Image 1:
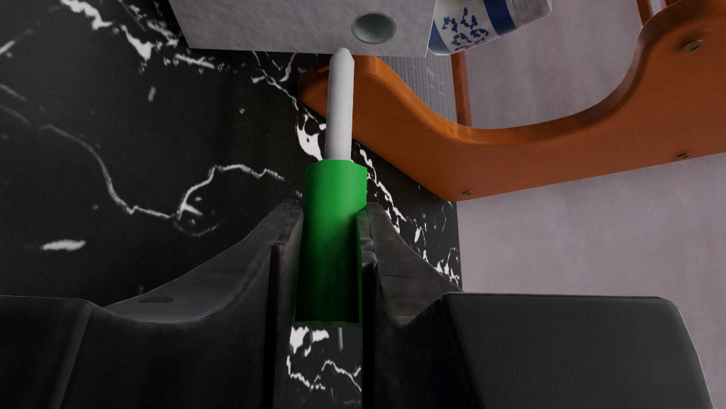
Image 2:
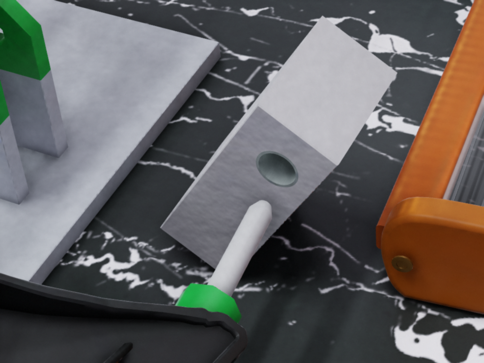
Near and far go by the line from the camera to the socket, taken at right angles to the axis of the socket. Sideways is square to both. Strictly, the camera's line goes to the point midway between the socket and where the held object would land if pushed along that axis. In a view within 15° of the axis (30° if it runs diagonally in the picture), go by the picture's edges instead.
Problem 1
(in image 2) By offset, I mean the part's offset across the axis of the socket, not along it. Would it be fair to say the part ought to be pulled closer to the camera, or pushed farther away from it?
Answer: pulled
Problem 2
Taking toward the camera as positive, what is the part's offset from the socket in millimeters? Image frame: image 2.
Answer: -10.1 mm
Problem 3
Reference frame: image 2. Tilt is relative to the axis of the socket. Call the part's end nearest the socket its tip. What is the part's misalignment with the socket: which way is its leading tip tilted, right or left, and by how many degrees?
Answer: Left, 4.6 degrees
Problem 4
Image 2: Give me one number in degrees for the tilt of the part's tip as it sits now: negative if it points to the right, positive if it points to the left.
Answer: +4.6°
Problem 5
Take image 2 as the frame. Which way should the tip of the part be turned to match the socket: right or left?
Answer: Right
